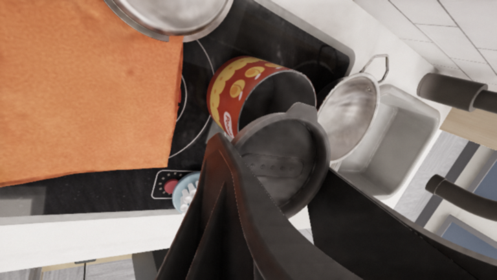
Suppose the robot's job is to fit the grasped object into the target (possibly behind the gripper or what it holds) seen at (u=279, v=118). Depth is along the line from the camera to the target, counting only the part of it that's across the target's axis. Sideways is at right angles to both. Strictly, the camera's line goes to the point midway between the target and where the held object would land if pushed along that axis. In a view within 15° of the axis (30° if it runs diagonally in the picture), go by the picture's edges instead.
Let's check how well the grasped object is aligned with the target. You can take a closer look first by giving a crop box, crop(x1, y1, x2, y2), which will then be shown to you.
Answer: crop(80, 0, 360, 280)
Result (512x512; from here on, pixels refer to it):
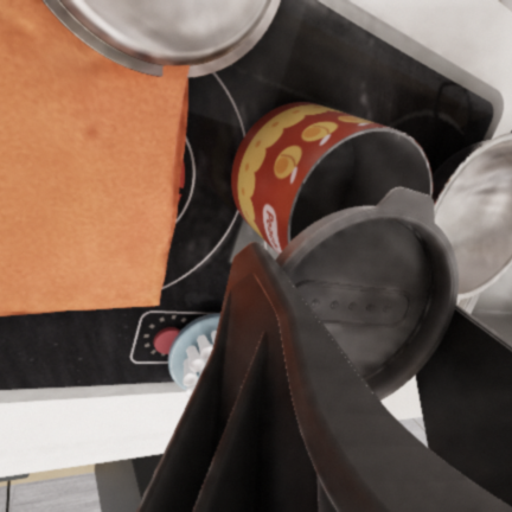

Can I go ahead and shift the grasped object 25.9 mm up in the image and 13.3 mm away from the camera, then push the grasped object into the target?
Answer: No. Tilt the grasped object's rear end 7° away from the camera, pivoting on its leading end. Then make that move, and guide it straight in.
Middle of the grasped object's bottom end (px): [350, 303]
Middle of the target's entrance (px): [365, 216]
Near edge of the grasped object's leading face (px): [275, 256]
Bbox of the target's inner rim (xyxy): [291, 131, 430, 291]
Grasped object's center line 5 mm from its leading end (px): [358, 311]
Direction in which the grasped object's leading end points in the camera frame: [-0.42, -0.37, 0.83]
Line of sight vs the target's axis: 44°
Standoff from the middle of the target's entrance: 31.3 mm
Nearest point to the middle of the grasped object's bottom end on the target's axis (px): [424, 253]
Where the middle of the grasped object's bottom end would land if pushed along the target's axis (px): [300, 258]
